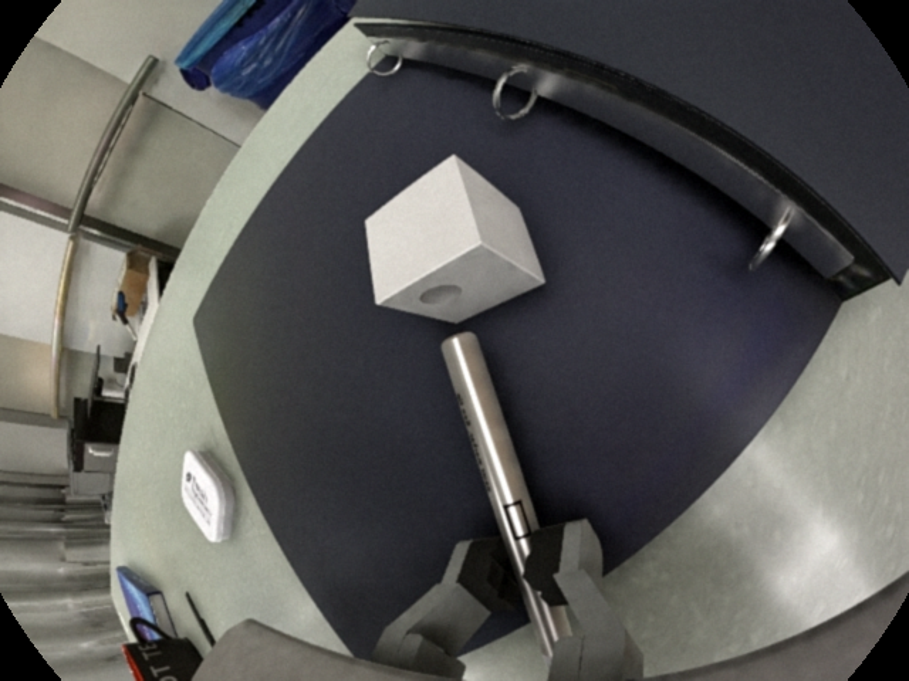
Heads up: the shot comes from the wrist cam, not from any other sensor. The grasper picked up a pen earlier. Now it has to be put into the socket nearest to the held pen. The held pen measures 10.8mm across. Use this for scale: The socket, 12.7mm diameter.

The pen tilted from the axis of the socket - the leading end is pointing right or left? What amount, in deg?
5 degrees left
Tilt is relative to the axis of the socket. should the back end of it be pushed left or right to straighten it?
left
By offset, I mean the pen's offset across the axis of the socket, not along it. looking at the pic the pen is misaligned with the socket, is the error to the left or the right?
to the right
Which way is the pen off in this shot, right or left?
It's off to the right.
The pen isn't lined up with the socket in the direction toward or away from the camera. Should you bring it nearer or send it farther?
Nearer
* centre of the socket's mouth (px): x=441, y=294
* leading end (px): x=457, y=338
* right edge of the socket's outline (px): x=462, y=290
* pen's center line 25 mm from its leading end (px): x=484, y=420
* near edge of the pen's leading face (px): x=456, y=333
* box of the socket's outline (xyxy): [419, 284, 462, 304]
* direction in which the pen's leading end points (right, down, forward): [-0.30, -0.91, 0.28]
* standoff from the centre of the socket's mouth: 13.0 mm
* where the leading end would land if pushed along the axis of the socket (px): x=448, y=299
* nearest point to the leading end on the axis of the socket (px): x=450, y=336
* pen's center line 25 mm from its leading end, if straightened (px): x=476, y=422
